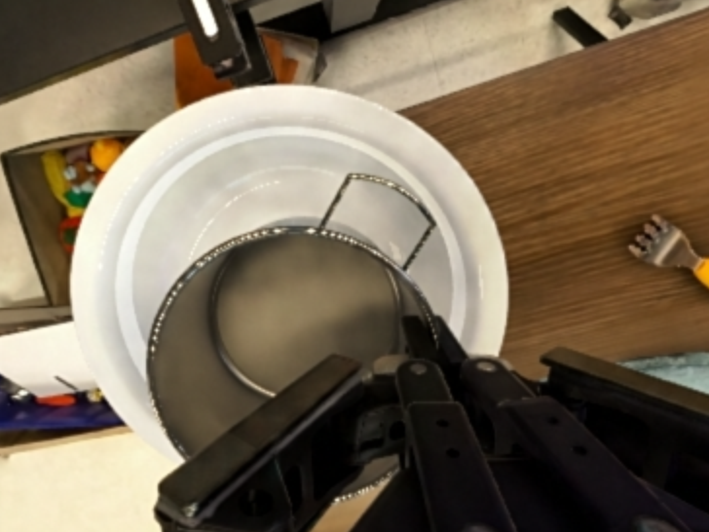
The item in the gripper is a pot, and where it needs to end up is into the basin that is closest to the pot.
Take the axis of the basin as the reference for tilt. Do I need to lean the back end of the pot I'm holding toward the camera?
No.
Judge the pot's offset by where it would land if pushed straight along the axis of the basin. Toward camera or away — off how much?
5 mm toward the camera.
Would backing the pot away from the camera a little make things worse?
No
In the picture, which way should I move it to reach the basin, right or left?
left
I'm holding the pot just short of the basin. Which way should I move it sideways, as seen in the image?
Left.
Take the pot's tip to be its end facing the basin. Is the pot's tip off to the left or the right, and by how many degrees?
The right, 2°
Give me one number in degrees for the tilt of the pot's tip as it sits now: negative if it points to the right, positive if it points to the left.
-2°
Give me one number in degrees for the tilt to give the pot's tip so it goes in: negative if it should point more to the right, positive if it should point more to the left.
+2°
